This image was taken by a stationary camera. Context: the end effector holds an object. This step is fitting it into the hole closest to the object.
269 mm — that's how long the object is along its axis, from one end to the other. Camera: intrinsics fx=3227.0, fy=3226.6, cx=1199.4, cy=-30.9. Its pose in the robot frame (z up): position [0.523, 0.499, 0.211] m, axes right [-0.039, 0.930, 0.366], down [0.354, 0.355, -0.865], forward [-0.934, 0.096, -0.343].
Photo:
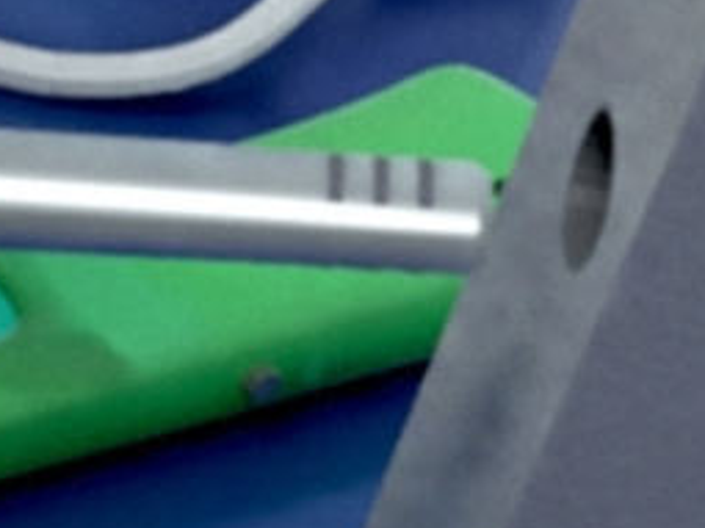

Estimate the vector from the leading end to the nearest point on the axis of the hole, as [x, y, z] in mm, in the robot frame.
[-2.8, -0.9, 2.0]

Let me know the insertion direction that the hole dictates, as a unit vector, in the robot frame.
[-0.32, 0.95, 0.00]
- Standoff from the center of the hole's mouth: 0.61 cm

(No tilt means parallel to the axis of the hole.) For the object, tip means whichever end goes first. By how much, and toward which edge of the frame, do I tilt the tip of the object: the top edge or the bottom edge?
9° toward the bottom edge

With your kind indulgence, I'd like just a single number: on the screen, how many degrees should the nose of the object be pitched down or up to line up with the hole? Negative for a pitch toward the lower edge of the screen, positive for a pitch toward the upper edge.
-9°
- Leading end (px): [488, 221]
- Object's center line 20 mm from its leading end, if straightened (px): [155, 156]

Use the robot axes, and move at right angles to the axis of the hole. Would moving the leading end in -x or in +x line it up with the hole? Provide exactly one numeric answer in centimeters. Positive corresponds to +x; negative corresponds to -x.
-0.28

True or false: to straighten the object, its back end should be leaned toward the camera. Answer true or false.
true

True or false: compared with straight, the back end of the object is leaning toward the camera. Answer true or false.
false
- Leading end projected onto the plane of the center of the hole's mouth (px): [584, 240]

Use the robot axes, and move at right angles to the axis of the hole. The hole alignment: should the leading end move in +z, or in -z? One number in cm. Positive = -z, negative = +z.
-0.20
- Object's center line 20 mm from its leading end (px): [146, 207]
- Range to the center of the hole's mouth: 20.6 cm
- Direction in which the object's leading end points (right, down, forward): [0.94, 0.07, 0.35]

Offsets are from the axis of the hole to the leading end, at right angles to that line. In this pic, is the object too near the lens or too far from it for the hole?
Too near

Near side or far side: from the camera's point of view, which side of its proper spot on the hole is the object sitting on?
Near side

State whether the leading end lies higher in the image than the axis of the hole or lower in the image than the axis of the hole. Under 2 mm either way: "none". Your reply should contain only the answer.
Lower

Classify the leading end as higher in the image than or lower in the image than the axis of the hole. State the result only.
Lower
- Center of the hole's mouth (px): [589, 190]
